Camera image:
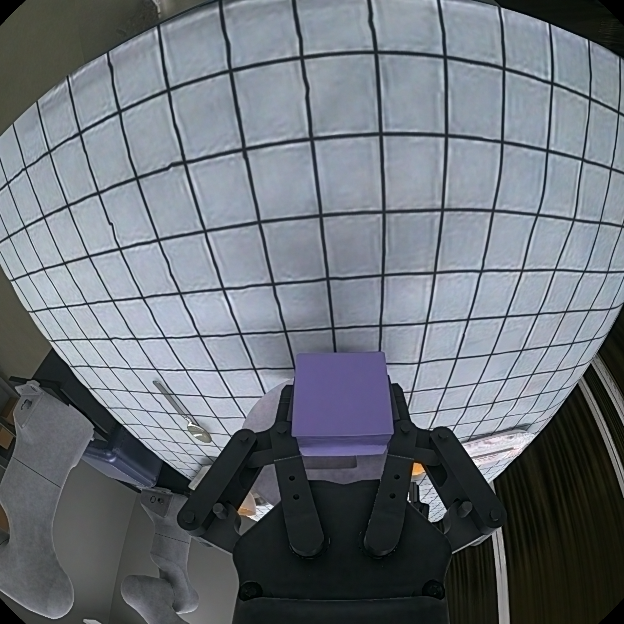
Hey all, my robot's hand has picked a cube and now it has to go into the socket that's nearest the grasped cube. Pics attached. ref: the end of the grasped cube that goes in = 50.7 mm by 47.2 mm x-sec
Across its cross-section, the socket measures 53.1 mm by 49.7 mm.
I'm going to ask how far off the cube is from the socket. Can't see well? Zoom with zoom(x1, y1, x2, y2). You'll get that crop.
zoom(220, 290, 480, 550)
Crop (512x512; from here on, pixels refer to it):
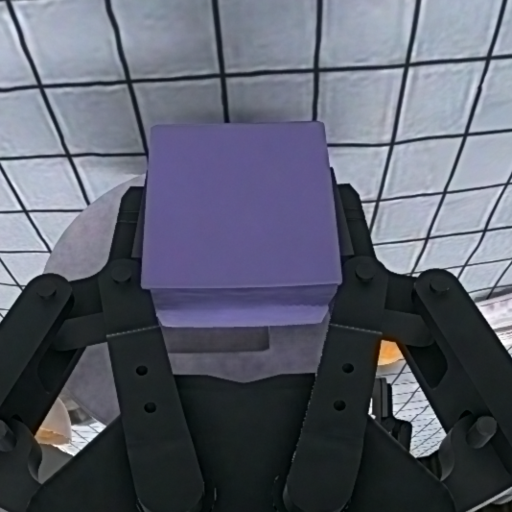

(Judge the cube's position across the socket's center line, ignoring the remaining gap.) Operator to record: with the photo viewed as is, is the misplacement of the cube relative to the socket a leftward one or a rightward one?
Rightward
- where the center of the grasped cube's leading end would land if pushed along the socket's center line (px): (243, 280)

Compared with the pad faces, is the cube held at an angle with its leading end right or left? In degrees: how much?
right, 0.2°
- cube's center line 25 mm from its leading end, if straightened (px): (236, 219)
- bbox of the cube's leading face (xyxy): [161, 193, 321, 327]
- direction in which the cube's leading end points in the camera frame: [0.08, 0.64, 0.76]
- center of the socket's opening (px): (192, 288)
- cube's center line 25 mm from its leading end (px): (242, 232)
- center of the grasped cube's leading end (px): (241, 259)

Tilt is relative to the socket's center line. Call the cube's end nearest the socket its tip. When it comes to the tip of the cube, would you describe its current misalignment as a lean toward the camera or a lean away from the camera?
Away

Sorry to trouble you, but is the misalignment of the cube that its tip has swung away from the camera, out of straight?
Yes

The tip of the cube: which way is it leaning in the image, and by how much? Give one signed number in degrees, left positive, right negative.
1.7°

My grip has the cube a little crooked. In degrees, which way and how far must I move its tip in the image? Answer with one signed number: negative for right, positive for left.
-1.7°
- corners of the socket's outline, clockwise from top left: (125, 231), (264, 226), (270, 350), (111, 352)
